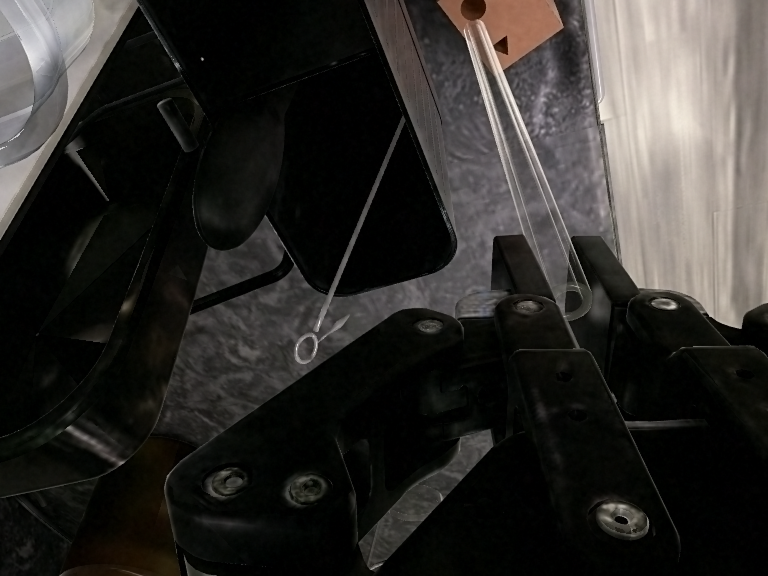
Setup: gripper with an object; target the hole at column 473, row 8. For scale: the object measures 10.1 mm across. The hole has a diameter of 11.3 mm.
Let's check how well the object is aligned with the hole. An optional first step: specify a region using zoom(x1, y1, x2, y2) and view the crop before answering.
zoom(420, 0, 540, 120)
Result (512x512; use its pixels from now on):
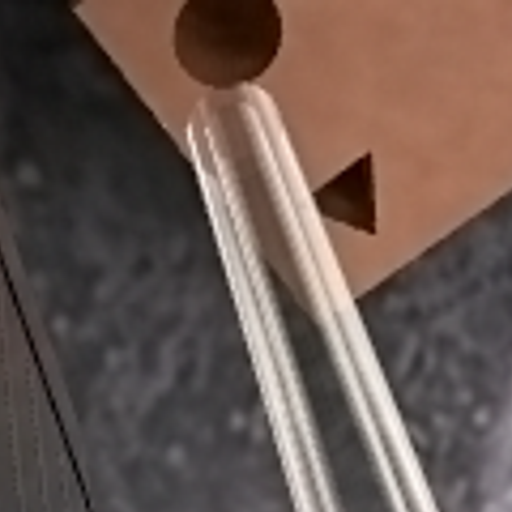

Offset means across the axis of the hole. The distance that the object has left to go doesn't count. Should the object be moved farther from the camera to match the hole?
No

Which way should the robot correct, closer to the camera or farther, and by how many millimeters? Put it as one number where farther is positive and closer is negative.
-10 mm

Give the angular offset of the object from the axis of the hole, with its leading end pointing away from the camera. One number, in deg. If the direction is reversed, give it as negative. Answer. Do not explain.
7

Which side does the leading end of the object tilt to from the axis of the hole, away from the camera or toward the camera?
Away

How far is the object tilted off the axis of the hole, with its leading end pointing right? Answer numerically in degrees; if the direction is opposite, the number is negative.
-3

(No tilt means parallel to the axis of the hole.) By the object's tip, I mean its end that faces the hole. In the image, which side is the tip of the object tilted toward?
Left
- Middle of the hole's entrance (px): (227, 34)
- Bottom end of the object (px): (234, 131)
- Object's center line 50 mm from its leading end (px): (286, 280)
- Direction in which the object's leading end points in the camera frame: [0.01, -0.58, 0.82]
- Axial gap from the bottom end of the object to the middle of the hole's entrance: 1 mm
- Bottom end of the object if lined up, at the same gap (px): (228, 37)
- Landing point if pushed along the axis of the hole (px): (233, 128)
